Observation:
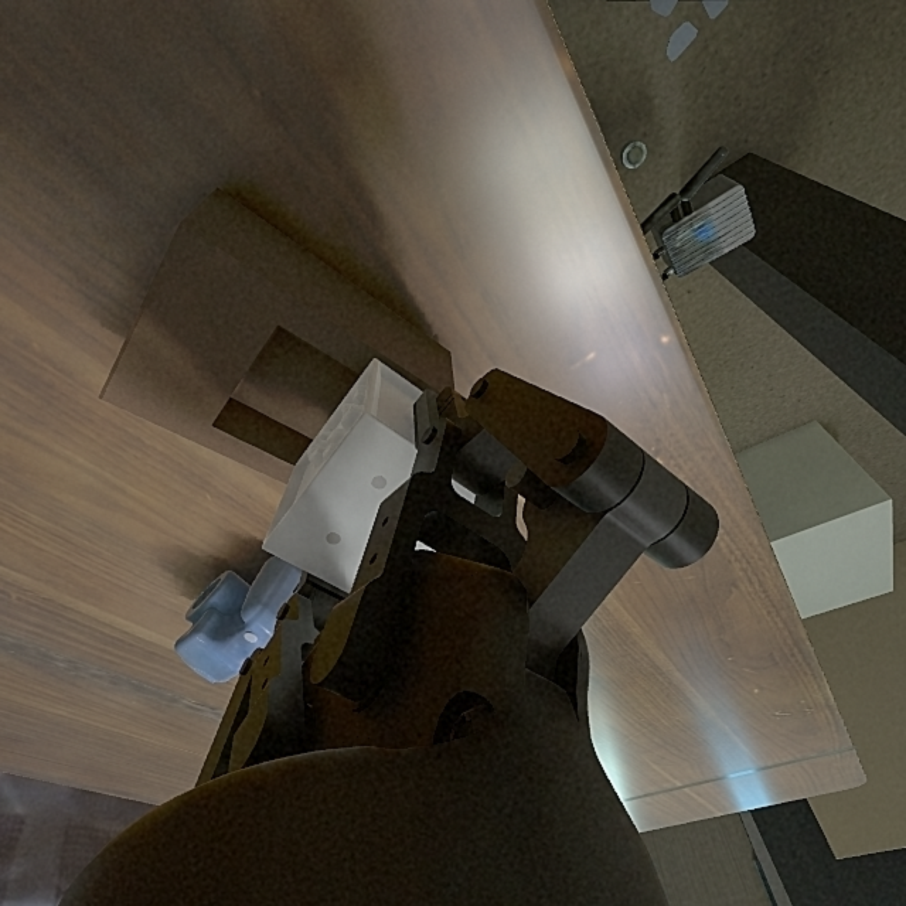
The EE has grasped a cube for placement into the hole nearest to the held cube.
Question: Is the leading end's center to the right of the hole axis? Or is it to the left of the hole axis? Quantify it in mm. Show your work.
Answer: Leading end at (392, 451), hole at (309, 415)
Gap along the axis ≈ 11.6 mm
Pushed straight in, it lands at (393, 432)
Its miss has a component of 85.0 px to the right
Scale that way ≈ 2.59 px/mm
Offset = 85.0 / 2.59 = 32.8 mm
Answer: 32.8 mm right
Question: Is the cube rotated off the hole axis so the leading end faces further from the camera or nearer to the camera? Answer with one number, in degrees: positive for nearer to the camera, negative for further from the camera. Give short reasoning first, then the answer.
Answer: If it were straight, the cube would be seen about 42° from end-on
It's seen about 26° from end-on
Its rear end leans 42 - 26 = 16° nearer to the camera, so its leading end points further from the camera
Answer: -16
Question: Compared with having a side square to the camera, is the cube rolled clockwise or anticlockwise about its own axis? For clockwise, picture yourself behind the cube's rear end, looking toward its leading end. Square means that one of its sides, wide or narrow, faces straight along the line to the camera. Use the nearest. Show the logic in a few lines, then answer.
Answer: Across its leading end, its midline runs from (332, 413) to (446, 486)
Square to the camera, that would run from (321, 448) to (460, 454)
So it's rolled about 33° clockwise
Answer: Clockwise
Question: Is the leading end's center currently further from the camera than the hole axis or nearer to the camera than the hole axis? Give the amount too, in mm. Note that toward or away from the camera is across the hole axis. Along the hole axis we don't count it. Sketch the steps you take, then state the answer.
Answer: Leading end at (392, 451), hole at (309, 415)
Gap along the axis ≈ 11.6 mm
Pushed straight in, it lands at (393, 432)
Its miss has a component of 5.0 px further from the camera
Scale that way ≈ 1.98 px/mm
Offset = 5.0 / 1.98 = 2.5 mm
Answer: 2.5 mm further
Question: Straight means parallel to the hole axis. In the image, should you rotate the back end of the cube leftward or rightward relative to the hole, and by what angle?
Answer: Rightward, 2°
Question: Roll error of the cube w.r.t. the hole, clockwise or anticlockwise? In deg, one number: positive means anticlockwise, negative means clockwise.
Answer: 0
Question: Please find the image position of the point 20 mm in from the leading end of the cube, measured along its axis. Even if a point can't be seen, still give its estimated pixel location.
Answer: (391, 476)
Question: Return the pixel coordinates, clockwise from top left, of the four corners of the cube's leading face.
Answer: (374, 356), (488, 438), (406, 531), (294, 465)
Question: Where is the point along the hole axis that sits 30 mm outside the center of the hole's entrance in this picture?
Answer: (296, 468)
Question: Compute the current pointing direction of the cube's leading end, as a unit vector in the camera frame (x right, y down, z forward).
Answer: [-0.09, -0.44, 0.89]
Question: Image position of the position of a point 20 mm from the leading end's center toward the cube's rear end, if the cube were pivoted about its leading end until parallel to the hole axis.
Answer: (390, 489)
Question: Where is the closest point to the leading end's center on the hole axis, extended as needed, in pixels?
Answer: (304, 434)
